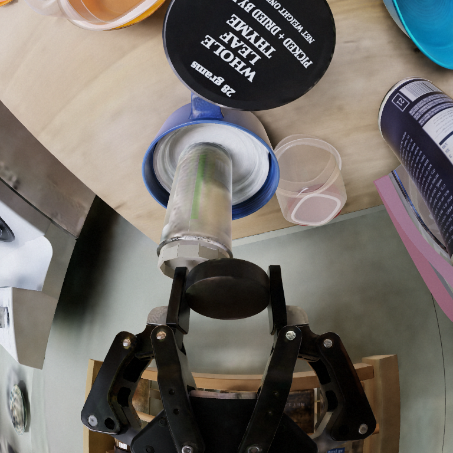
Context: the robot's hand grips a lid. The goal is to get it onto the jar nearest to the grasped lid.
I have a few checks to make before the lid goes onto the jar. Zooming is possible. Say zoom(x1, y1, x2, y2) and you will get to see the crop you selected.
zoom(130, 140, 340, 350)
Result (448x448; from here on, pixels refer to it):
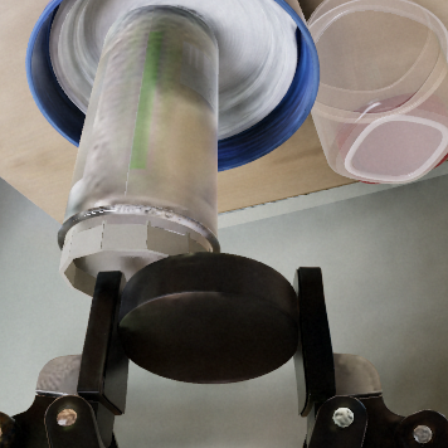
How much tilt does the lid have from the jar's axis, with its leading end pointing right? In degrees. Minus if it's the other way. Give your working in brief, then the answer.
Leading end at x=209, y=309
10 mm back along its center line: x=208, y=339
If it were straight, that would be at x=209, y=342
The difference has a component of 1.1 px left
At about 3.66 px/mm, that's 1.1 / 3.66 = 0.3 mm
Its rear end leans asin(0.3 / 10) = 2° that way, so its leading end points right
So: +2
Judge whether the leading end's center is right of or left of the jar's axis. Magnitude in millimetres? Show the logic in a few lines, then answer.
Leading end at x=209, y=309, jar at x=134, y=282
Gap along the axis ≈ 6.5 mm
Pushed straight on, it lands at x=209, y=288
Its miss has a component of 75.0 px right
Scale that way ≈ 3.49 px/mm
Offset = 75.0 / 3.49 = 21.5 mm
So: right, 21.5 mm
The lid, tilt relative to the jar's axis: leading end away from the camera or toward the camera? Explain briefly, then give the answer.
Leading end at x=209, y=309
10 mm back along its center line: x=208, y=339
If it were straight, that would be at x=209, y=342
The difference has a component of 2.6 px toward the camera
At about 1.04 px/mm, that's 2.6 / 1.04 = 2.5 mm
Its rear end leans asin(2.5 / 10) = 14° that way, so its leading end points away from the camera
So: away
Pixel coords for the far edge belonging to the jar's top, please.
x=138, y=308
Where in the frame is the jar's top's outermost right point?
x=211, y=286
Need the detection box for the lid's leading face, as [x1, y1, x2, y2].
[121, 251, 297, 352]
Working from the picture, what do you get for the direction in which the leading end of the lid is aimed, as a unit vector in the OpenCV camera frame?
[0.02, -0.65, 0.76]
